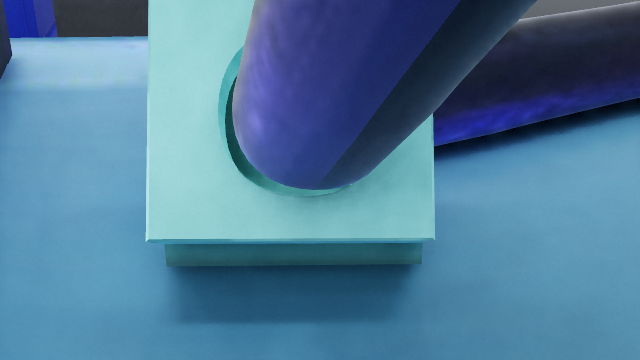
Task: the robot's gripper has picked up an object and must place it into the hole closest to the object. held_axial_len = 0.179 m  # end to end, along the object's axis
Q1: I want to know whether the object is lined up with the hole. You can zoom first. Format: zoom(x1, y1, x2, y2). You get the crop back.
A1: zoom(120, 0, 470, 350)
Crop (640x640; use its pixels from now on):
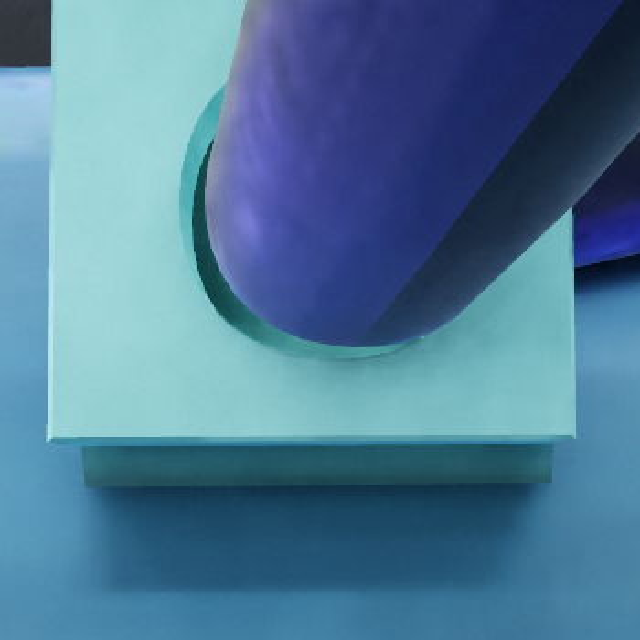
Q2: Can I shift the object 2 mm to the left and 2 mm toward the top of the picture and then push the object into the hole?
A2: Not yet. Tilt the object's tail end 9° to the left and 6° toward the bottom of the picture, pivoting on its leading end. Then make that move, and guide it straight in.
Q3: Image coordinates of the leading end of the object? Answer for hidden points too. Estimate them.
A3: (352,204)
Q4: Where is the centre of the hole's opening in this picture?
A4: (336,200)
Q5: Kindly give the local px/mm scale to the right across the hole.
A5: 8.5
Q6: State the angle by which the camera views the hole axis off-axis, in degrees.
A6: 10
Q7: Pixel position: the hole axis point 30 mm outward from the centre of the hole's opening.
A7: (331,150)
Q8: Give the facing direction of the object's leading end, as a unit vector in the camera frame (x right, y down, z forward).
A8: [-0.16, 0.20, 0.97]
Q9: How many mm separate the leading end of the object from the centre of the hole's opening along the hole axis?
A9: Hard to tell from nearly end-on: roughly 0 to 16 mm. A look from the side would settle it.
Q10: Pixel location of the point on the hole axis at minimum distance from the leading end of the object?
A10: (334,183)
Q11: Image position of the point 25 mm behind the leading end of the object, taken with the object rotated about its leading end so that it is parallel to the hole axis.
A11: (350,162)
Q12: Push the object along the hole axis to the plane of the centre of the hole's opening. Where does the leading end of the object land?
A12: (352,220)
